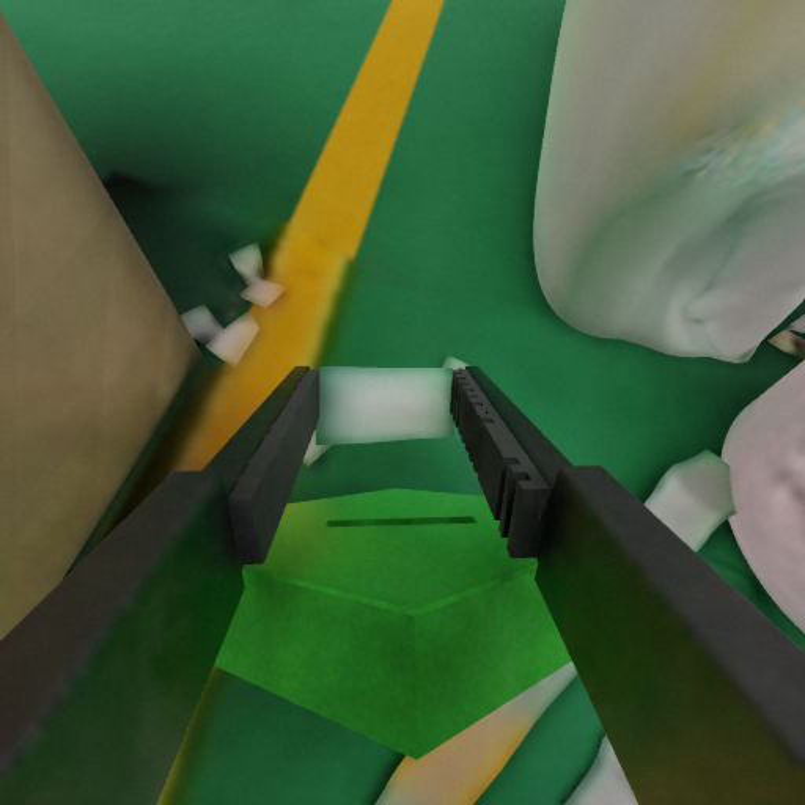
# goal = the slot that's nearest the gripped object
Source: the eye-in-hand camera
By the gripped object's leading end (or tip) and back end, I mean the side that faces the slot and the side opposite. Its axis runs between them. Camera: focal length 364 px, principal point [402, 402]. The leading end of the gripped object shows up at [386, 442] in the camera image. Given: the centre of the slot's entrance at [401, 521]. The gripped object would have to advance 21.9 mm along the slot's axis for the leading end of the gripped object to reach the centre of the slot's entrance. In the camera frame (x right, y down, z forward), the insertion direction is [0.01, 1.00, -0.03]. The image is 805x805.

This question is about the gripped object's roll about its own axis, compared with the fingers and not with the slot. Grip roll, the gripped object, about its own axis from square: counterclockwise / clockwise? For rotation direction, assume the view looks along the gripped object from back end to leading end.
counterclockwise
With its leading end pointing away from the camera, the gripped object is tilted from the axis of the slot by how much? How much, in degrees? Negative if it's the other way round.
-1.4
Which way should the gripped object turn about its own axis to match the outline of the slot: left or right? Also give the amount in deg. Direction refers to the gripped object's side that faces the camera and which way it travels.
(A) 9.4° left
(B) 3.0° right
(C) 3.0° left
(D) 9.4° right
A
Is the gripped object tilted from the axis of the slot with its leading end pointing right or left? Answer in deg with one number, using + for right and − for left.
0.3
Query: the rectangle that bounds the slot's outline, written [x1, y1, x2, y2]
[324, 516, 478, 527]
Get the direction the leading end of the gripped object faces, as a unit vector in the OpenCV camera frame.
[0.02, 1.00, -0.06]
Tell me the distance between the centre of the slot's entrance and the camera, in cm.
10.6 cm
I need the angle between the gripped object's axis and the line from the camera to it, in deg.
86.9
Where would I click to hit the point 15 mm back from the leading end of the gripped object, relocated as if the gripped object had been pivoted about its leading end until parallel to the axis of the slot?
[386, 387]
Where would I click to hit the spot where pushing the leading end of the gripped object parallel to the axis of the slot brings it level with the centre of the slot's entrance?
[387, 524]
